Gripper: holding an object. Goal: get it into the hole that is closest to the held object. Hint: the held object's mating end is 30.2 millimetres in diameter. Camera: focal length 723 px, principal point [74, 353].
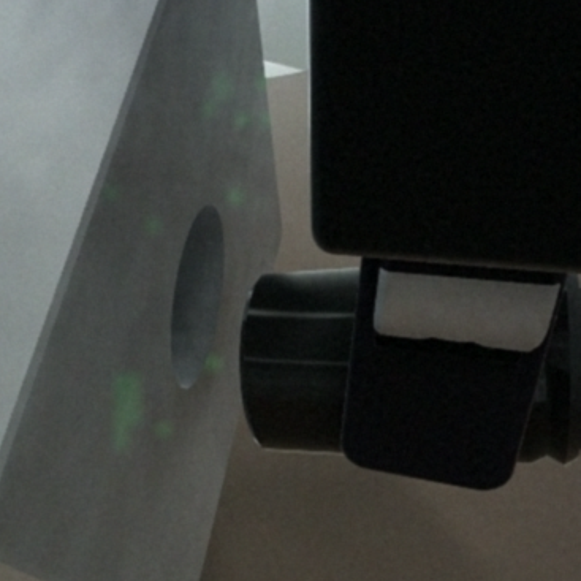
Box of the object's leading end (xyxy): [237, 274, 285, 450]
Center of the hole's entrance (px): [200, 298]
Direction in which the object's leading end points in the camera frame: [-0.87, 0.01, 0.50]
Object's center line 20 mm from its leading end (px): [390, 361]
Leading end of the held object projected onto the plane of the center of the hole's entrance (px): [200, 352]

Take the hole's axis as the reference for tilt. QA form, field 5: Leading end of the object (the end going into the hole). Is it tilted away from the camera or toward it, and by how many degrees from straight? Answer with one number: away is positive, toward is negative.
6°

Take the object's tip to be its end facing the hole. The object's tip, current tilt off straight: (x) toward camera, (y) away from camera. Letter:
y
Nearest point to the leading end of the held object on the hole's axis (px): [266, 306]

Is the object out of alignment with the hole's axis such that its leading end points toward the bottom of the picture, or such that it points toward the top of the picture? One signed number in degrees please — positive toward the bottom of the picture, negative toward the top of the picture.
+9

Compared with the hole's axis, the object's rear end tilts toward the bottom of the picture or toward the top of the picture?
Up

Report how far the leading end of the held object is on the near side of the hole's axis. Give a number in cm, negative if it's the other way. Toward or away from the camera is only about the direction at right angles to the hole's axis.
-0.6

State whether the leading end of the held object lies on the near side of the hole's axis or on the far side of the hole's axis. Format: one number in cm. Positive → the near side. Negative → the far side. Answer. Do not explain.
-0.6
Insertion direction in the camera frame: [-0.90, -0.15, 0.40]
